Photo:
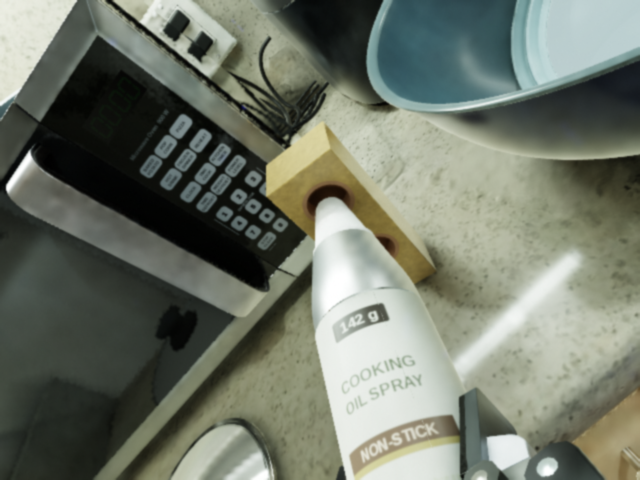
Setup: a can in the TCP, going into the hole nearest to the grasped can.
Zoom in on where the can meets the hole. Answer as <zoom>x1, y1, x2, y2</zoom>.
<zoom>250, 160, 420, 330</zoom>
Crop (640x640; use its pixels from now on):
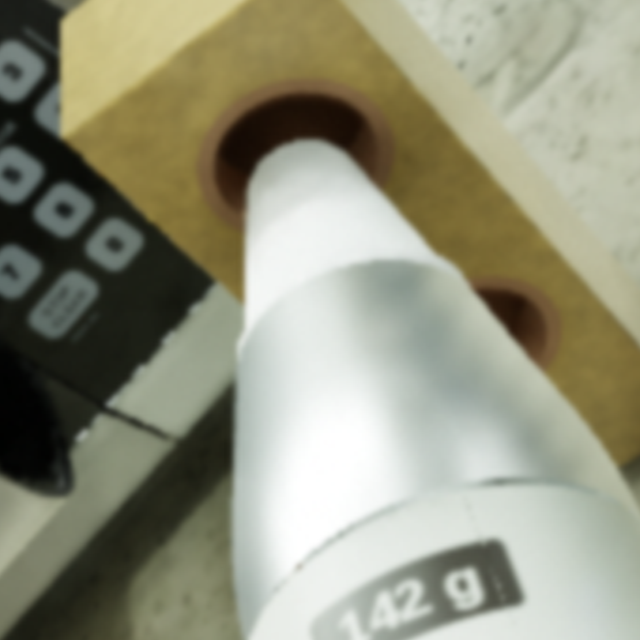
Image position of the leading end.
[299, 175]
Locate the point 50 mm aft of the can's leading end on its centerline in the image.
[373, 389]
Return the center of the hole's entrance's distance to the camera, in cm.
26.7 cm
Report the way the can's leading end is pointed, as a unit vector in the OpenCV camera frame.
[-0.19, -0.67, 0.72]
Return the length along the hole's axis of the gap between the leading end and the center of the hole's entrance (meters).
0.0032 m
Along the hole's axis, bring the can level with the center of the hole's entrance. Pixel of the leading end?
[296, 164]
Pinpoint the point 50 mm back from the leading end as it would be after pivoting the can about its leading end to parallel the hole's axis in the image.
[342, 376]
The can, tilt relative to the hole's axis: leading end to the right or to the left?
left
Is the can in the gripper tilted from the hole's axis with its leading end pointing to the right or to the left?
left
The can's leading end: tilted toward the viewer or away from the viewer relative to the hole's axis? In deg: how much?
toward, 4°
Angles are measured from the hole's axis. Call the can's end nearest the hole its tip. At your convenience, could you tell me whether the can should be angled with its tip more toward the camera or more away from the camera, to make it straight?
Away
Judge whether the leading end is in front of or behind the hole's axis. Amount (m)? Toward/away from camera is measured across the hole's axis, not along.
behind, 0.0004 m
